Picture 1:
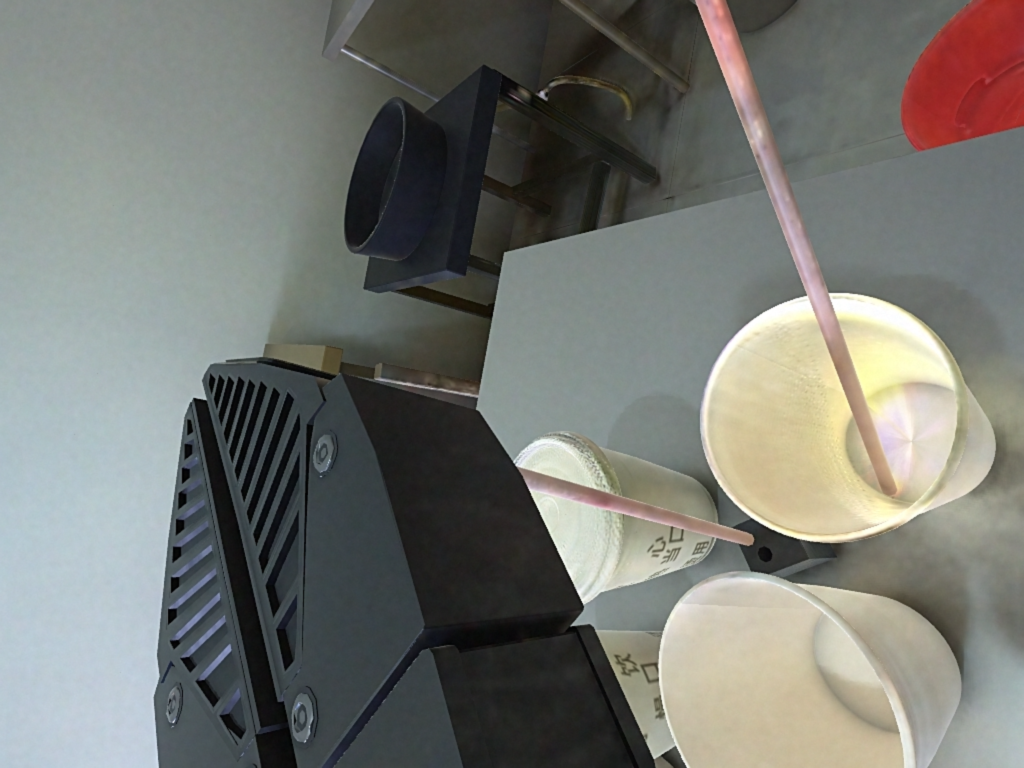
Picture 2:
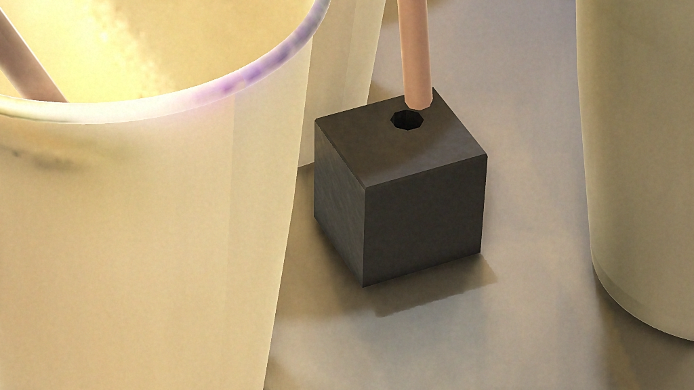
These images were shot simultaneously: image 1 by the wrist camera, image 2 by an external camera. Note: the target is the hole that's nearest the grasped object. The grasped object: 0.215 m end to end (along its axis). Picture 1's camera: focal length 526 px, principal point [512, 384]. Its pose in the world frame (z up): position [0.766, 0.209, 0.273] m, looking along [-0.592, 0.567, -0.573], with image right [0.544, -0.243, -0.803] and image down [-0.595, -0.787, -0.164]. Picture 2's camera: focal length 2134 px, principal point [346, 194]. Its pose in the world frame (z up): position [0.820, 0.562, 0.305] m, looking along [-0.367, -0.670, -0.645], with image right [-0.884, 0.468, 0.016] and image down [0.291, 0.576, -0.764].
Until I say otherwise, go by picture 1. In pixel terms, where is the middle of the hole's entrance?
[765, 554]

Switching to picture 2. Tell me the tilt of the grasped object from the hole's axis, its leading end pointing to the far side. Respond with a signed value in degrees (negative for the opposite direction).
8

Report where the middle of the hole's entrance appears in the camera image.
[407, 119]

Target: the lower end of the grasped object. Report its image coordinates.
[418, 101]

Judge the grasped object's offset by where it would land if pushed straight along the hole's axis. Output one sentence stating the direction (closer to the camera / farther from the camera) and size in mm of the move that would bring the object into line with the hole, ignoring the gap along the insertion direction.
Move it 6.4 mm farther from the camera.

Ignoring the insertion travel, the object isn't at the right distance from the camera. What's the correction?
Move it farther from the camera.

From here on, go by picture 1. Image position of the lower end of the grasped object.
[748, 539]

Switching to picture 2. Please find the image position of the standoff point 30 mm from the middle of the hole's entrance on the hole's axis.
[412, 3]

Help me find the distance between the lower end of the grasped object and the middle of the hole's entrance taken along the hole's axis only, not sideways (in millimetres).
10.0 mm

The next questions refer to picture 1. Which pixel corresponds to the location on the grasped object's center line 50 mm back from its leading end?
[690, 523]

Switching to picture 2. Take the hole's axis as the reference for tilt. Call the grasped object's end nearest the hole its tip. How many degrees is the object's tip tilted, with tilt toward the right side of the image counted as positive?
5°

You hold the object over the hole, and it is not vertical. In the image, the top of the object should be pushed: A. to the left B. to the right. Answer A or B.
B

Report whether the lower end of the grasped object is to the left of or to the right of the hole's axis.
right

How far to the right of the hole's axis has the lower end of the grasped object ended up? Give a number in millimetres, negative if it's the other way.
2.3

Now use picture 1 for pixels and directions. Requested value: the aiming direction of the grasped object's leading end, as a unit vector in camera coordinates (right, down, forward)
[0.74, 0.31, 0.61]

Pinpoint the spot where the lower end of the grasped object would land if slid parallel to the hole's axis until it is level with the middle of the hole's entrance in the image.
[760, 539]

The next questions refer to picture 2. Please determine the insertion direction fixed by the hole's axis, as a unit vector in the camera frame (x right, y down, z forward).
[-0.02, 0.76, 0.64]

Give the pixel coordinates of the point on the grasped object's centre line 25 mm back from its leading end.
[412, 12]

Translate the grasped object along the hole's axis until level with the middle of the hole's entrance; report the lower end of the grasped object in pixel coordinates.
[417, 139]

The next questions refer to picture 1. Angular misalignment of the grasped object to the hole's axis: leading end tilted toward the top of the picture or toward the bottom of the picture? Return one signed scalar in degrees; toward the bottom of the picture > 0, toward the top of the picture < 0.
7

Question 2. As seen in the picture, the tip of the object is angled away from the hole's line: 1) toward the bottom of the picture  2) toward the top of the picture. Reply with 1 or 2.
1
